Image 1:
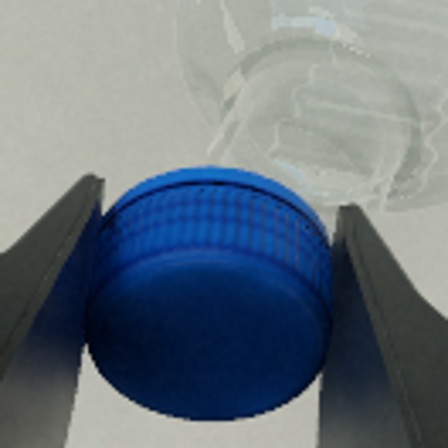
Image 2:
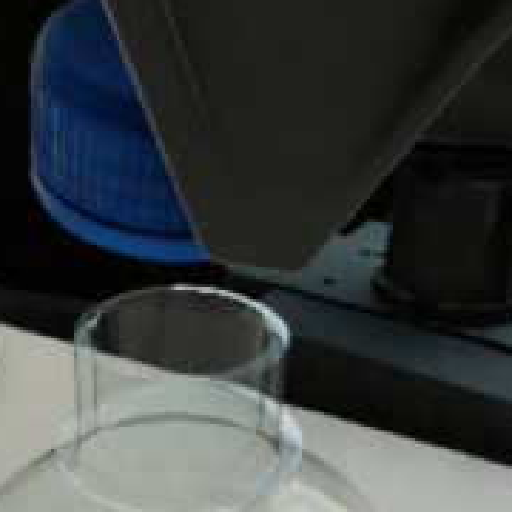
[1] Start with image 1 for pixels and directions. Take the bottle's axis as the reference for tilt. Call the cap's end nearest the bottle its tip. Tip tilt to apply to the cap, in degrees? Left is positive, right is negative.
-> -16°

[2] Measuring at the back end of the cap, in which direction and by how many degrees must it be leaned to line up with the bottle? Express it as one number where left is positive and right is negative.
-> +16°

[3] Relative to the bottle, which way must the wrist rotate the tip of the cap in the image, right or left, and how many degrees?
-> Right, 16 degrees

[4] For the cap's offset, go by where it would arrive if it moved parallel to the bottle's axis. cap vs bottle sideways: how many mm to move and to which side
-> 5.4 mm, right
